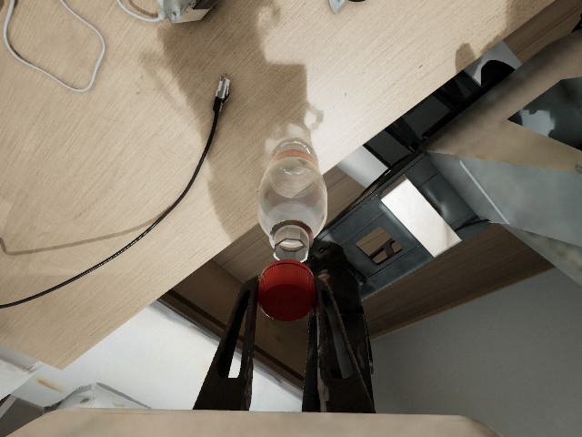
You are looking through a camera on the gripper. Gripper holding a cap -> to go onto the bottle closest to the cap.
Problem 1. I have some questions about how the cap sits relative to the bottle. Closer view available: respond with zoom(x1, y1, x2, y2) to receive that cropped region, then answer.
zoom(190, 200, 340, 350)
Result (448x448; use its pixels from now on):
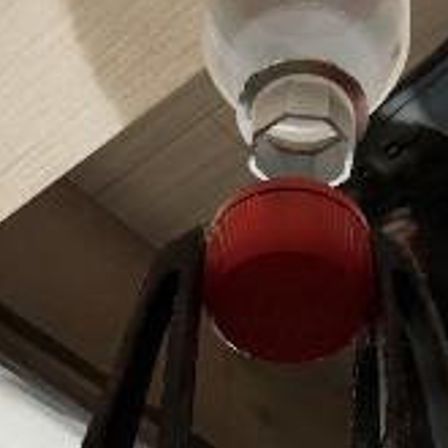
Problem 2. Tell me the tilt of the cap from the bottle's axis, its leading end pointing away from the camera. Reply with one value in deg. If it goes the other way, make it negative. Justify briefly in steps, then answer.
If it were straight, the cap would be seen about 45° from end-on
It's seen about 41° from end-on
Its rear end leans 45 - 41 = 4° nearer to the camera, so its leading end points further from the camera
Answer: 4
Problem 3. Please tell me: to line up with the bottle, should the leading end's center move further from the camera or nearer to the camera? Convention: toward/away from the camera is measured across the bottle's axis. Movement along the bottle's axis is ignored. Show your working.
Leading end at [290, 242], bottle at [301, 156]
Gap along the axis ≈ 33.1 mm
Pushed straight on, it lands at [295, 135]
Its miss has a component of 19.9 px nearer to the camera
Scale that way ≈ 3.45 px/mm
Offset = 19.9 / 3.45 = 5.8 mm
Answer: Further
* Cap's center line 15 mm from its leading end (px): [288, 300]
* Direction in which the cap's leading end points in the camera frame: [0.01, -0.45, 0.89]
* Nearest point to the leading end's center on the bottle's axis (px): [297, 264]
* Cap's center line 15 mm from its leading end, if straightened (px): [287, 305]
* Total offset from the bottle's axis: 6.0 mm
